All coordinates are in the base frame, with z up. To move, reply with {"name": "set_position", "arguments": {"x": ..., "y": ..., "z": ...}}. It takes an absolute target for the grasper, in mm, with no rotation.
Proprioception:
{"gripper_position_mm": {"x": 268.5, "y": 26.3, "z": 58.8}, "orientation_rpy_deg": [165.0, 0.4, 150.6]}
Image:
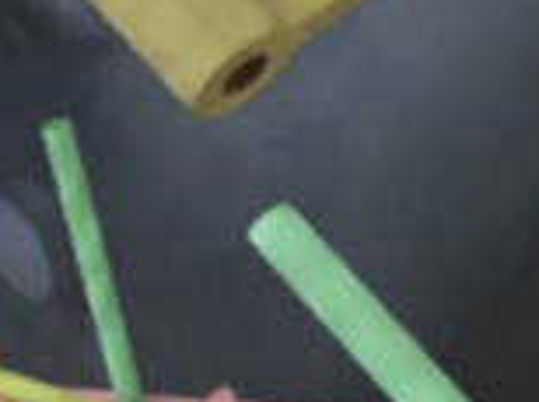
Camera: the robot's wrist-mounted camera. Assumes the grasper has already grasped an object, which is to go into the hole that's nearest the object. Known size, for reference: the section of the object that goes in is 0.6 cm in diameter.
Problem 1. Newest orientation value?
[165.0, 0.4, 150.6]

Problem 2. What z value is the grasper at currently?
58.8 mm
